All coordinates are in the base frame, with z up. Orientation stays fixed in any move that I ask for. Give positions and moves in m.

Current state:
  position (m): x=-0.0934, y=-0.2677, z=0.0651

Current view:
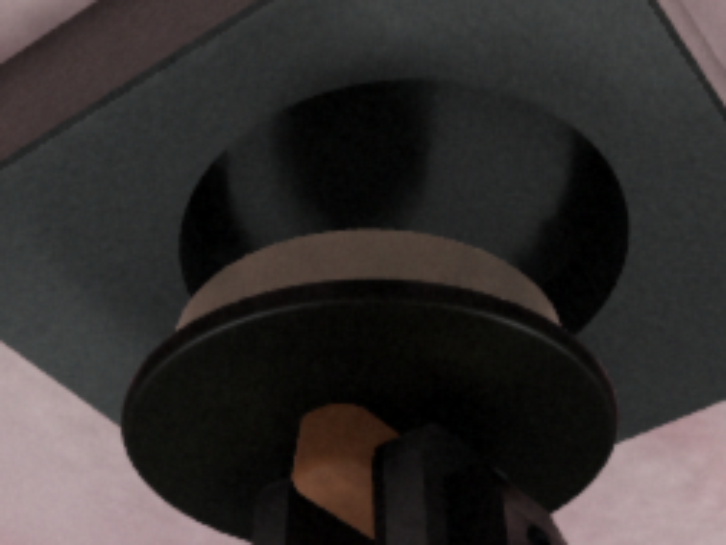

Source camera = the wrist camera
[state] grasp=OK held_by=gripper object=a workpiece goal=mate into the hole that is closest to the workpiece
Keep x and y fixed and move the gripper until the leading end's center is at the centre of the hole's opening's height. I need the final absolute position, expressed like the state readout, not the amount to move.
x=-0.0934, y=-0.2677, z=0.0505
